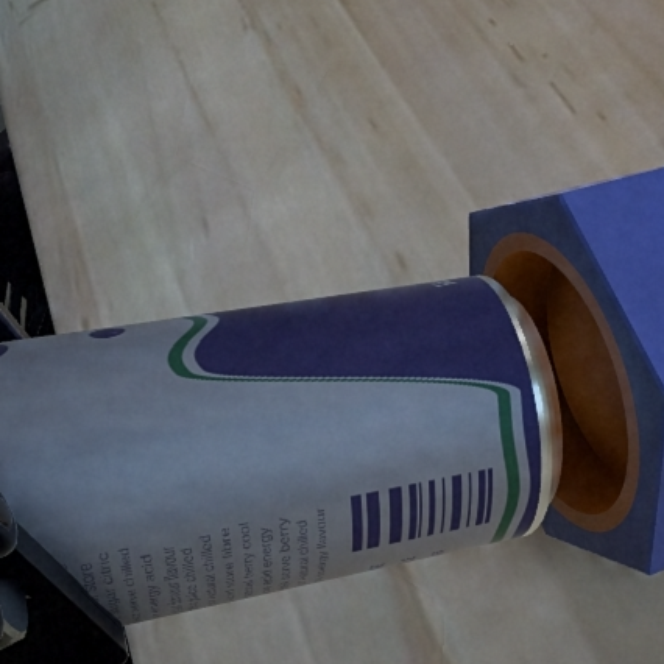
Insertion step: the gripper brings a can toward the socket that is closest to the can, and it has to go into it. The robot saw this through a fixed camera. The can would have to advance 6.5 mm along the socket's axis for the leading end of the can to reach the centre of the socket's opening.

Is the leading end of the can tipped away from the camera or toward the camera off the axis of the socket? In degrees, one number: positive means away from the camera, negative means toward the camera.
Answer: -3
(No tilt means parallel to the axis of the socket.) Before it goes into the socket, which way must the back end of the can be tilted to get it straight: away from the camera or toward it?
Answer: The back end must be tilted 3° toward the camera.
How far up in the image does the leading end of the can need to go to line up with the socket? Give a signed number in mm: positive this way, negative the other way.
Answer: 1
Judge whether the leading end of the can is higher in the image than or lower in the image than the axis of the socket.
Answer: Lower
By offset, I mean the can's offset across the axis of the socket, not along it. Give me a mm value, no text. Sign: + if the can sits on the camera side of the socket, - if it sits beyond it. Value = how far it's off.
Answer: -3
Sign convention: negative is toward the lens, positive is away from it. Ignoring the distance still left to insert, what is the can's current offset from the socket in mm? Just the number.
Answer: 3
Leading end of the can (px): [519, 402]
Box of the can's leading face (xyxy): [480, 291, 565, 512]
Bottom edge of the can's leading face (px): [540, 512]
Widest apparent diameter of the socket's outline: 275 px
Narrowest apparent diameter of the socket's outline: 117 px
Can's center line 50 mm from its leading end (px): [273, 446]
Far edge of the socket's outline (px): [502, 400]
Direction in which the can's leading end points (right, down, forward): [0.93, -0.16, 0.33]
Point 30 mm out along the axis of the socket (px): [416, 428]
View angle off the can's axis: 70°
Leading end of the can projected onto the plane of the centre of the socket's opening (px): [547, 392]
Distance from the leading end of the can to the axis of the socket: 4 mm
